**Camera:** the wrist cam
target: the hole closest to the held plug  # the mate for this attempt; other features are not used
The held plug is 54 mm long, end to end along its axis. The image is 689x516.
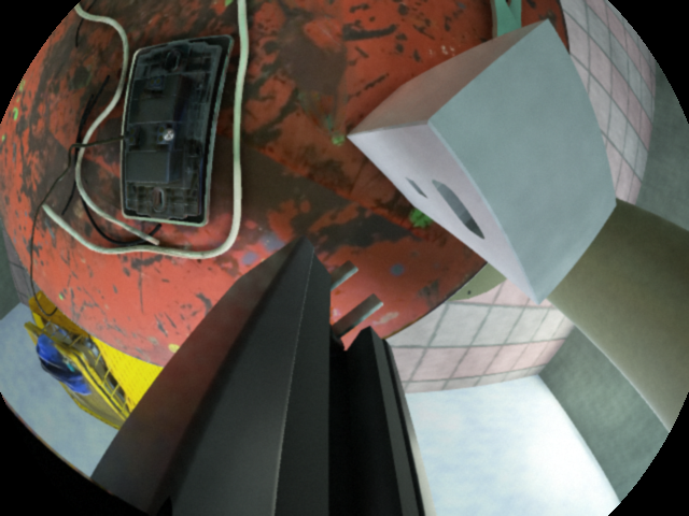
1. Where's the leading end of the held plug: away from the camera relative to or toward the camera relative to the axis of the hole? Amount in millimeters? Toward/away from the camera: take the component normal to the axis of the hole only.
Toward, 6.8 mm

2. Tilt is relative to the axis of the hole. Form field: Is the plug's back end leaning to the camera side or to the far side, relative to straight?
The back end leans 18.1° to the camera side.

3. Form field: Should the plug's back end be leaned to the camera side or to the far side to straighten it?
The back end should be leaned 18.1° to the far side.

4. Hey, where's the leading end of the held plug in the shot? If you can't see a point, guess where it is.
[366, 282]

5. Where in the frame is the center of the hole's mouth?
[459, 209]

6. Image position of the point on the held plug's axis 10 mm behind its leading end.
[337, 304]

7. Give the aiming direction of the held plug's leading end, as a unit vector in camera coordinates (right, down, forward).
[0.79, -0.61, 0.06]

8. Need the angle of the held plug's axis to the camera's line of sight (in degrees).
86.0°

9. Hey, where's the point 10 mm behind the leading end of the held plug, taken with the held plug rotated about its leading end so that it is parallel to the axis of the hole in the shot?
[341, 305]

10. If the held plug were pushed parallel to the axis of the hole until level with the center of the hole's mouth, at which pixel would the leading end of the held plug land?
[455, 197]

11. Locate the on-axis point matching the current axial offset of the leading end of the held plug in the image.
[378, 286]
